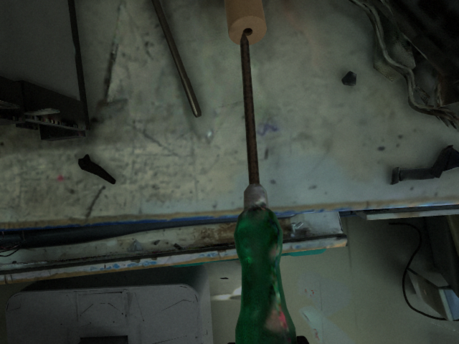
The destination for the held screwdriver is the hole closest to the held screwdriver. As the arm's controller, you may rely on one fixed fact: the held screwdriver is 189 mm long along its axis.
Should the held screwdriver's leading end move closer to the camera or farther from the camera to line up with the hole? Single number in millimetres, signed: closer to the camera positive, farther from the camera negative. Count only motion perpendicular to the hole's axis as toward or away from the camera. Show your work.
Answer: Leading end at (243, 33), hole at (247, 32)
Gap along the axis ≈ 5.0 mm
Pushed straight in, it lands at (242, 26)
Its miss has a component of 6.2 px closer to the camera
Scale that way ≈ 1.32 px/mm
Offset = 6.2 / 1.32 = 4.7 mm
So: -4.7
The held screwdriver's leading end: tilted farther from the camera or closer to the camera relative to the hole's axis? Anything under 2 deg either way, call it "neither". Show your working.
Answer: If it were straight, the held screwdriver would be seen about 47° from end-on
It's seen about 46° from end-on
Its back end leans 47 - 46 = 1° closer to the camera, so its leading end points farther from the camera
So: neither
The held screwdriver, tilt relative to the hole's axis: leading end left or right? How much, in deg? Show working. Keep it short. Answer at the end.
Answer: Leading end at (243, 33)
50 mm back along its center line: (249, 111)
If it were straight, that would be at (255, 111)
The difference has a component of 5.9 px left
At about 2.01 px/mm, that's 5.9 / 2.01 = 2.9 mm
Its back end leans asin(2.9 / 50) = 3° that way, so its leading end points right
So: right, 3 deg
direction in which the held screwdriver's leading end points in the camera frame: [-0.04, -0.93, 0.38]
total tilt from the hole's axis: 3 deg
